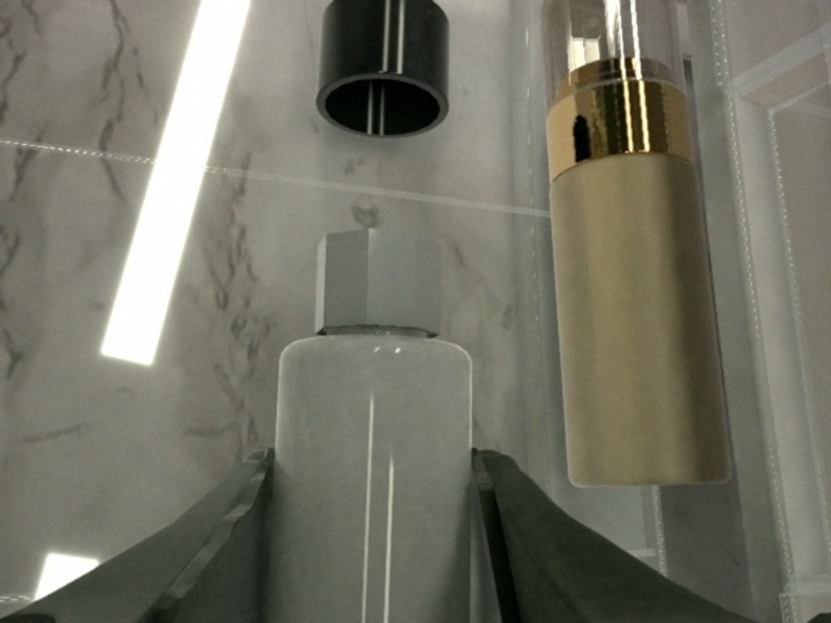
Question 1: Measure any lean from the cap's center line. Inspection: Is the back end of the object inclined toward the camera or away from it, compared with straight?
The back end is inclined 3.8° away from the camera.
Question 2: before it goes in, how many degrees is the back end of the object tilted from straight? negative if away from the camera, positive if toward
-3.8°
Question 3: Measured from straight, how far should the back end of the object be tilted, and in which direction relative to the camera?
3.8°, toward the camera
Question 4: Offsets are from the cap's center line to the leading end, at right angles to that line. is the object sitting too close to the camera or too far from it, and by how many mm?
too close to the camera, 12.8 mm
